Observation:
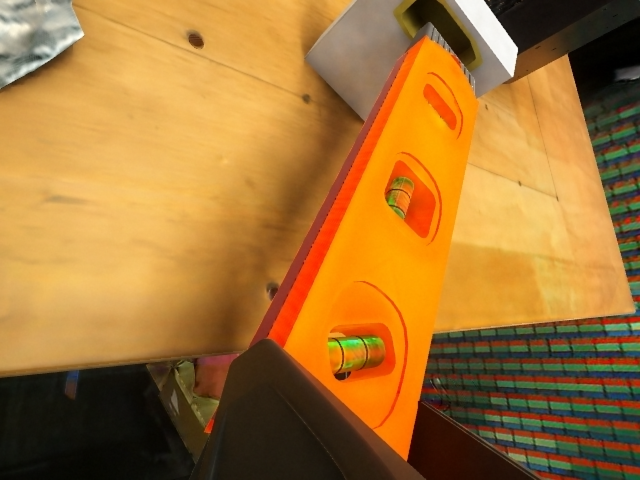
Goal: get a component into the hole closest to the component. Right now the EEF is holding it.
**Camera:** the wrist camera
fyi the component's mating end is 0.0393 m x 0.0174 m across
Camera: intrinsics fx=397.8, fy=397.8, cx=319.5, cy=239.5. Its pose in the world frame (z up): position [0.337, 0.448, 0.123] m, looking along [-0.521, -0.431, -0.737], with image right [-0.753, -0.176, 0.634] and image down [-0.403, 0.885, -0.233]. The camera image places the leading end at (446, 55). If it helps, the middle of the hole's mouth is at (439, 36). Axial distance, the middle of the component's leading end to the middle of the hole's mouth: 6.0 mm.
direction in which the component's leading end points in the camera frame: [0.35, -0.71, 0.61]
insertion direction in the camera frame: [0.36, -0.76, 0.55]
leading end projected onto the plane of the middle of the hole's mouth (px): (448, 50)
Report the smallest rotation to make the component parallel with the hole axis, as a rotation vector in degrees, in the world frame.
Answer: [-4, 1, 3]
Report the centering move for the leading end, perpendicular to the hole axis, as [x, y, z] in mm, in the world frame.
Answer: [8.6, -2.2, -0.2]
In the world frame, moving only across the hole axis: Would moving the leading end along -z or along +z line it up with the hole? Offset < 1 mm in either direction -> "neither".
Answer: neither
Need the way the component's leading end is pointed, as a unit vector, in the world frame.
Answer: [-0.29, -0.95, -0.06]
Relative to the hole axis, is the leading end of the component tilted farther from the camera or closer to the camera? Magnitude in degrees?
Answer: 4.5° farther
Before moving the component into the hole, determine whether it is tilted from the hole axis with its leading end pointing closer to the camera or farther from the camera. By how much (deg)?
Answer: 4.5° farther
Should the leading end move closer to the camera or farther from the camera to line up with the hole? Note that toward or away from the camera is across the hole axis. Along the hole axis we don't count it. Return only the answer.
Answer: closer
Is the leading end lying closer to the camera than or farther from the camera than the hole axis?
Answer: farther
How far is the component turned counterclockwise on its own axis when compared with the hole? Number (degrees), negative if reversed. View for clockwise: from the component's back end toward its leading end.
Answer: 0.2
